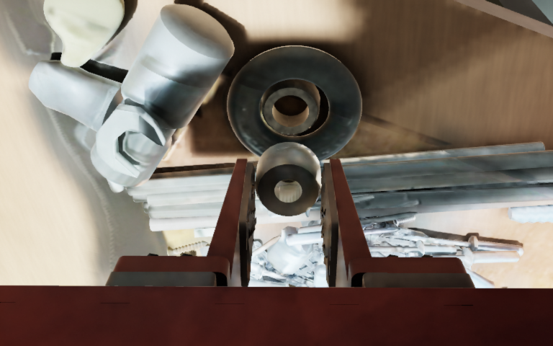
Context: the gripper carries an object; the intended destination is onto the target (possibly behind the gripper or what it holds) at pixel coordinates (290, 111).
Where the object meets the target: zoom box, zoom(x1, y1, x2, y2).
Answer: zoom(200, 40, 400, 240)
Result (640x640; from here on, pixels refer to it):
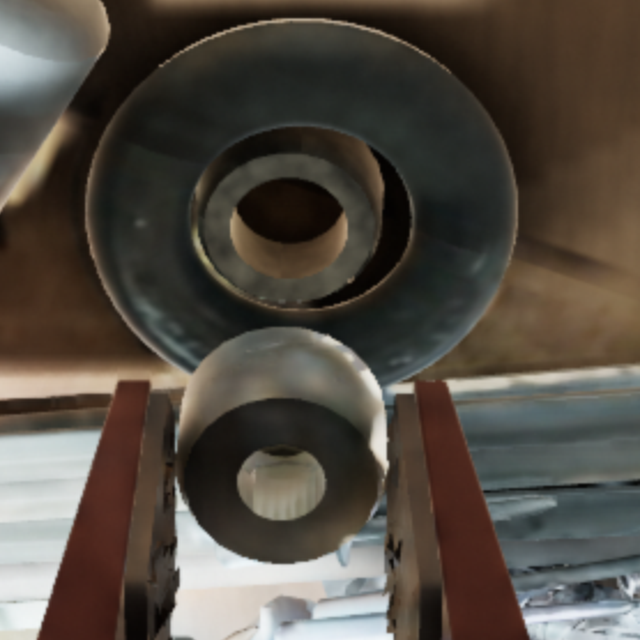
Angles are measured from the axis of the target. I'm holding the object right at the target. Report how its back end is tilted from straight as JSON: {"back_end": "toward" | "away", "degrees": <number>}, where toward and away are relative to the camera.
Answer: {"back_end": "toward", "degrees": 7}
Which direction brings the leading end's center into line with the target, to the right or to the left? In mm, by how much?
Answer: 0 mm
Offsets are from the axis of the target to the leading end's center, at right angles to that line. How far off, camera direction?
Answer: 9 mm too far from the camera.
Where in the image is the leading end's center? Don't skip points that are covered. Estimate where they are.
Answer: (282, 418)
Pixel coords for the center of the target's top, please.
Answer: (288, 229)
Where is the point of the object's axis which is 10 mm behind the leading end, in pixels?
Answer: (281, 463)
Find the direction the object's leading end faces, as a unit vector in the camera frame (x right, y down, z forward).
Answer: [0.03, -0.49, 0.87]
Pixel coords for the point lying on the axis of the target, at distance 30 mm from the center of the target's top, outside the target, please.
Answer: (284, 374)
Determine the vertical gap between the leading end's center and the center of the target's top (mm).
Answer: 26 mm
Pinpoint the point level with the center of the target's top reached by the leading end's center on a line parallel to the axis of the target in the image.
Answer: (286, 293)
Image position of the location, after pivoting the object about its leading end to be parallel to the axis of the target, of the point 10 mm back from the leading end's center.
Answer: (281, 473)
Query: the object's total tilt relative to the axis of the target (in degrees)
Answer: 7 degrees
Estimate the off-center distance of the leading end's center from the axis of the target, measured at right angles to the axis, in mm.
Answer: 9 mm
